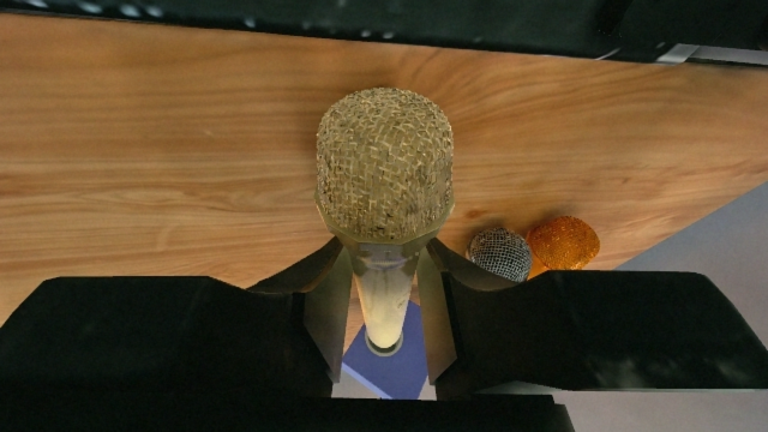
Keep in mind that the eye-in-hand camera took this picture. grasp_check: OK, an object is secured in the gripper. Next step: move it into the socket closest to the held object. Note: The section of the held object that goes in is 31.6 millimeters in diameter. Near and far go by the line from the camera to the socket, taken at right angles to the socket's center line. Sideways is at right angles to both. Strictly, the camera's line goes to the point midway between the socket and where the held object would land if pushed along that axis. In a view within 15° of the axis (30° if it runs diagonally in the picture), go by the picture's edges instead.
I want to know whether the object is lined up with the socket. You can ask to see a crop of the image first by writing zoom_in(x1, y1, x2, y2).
zoom_in(330, 270, 450, 390)
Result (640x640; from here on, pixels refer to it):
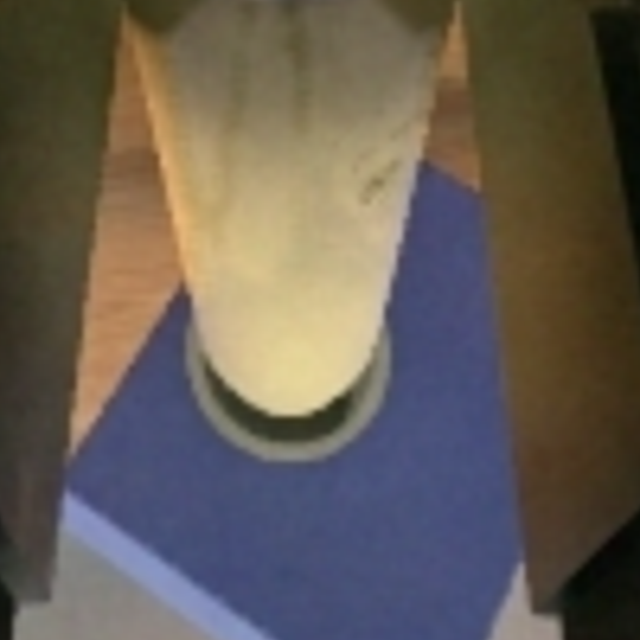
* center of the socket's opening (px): (289, 347)
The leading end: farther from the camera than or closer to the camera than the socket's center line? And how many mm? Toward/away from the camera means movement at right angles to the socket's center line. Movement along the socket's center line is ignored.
0.3 mm farther
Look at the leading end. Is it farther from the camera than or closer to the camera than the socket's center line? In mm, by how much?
0.3 mm farther
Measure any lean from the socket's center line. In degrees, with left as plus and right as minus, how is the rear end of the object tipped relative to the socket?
+6°
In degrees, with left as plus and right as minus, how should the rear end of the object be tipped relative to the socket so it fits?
-6°
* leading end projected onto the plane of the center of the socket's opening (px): (288, 345)
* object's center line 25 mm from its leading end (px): (289, 304)
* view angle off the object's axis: 14 degrees
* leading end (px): (289, 342)
